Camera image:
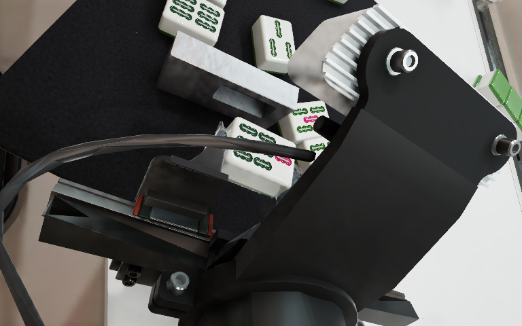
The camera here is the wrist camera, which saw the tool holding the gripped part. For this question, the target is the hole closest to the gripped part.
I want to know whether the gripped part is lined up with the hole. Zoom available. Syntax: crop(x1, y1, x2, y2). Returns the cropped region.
crop(110, 20, 340, 250)
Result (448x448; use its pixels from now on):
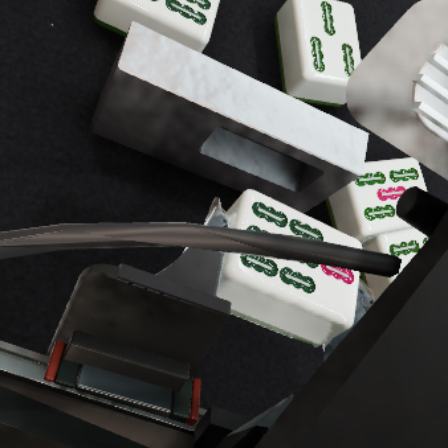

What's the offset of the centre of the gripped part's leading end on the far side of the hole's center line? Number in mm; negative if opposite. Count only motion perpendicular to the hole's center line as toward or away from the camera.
-25.7

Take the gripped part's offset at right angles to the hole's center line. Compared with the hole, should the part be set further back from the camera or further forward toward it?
Further back

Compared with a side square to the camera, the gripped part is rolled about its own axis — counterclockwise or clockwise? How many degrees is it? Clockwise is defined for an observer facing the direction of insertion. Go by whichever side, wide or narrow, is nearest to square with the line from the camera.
Clockwise, 23°

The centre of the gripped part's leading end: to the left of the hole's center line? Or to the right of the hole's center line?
Right

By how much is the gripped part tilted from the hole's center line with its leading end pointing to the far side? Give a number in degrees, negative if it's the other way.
12

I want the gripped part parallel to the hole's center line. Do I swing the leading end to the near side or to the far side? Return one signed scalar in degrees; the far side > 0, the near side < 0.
-12
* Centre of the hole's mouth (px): x=261, y=161
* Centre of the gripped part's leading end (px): x=292, y=228
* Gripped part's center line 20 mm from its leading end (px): x=282, y=279
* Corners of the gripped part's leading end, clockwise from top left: x=248, y=183, x=365, y=240, x=329, y=267, x=219, y=217
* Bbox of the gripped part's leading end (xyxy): [219, 183, 365, 267]
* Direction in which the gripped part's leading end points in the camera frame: [0.15, -0.84, 0.52]
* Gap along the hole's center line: 37.0 mm
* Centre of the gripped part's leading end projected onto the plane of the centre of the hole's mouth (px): x=310, y=134
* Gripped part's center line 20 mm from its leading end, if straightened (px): x=281, y=284
